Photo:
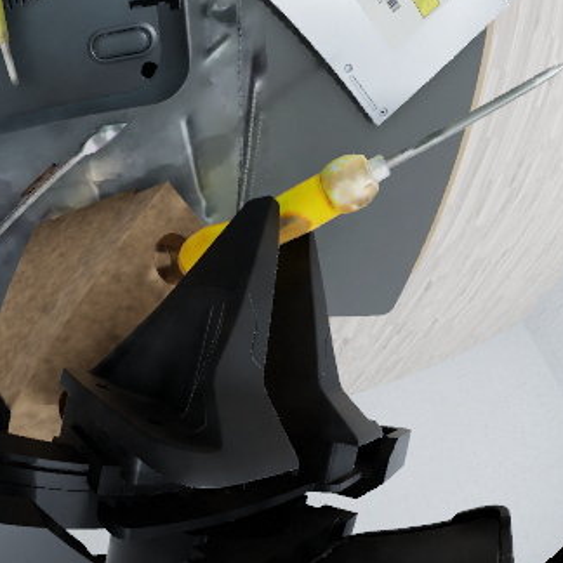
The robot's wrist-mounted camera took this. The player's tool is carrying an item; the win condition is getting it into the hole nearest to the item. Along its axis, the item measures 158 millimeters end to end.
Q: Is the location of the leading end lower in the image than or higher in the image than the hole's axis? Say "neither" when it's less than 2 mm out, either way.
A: Lower

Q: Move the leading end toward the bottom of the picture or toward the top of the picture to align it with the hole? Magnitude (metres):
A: Up, 0.003 m

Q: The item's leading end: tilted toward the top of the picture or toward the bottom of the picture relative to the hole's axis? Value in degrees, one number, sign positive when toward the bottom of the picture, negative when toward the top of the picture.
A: 16

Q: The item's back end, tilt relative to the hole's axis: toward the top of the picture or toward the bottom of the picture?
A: Up

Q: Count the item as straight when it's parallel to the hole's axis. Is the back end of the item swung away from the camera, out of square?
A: Yes

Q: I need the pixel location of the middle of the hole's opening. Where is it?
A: (176, 258)

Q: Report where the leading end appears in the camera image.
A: (188, 265)

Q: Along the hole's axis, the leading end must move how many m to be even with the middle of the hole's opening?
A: 0.007 m

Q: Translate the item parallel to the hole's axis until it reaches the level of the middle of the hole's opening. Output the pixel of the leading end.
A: (178, 266)

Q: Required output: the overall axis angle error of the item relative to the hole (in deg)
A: 17°
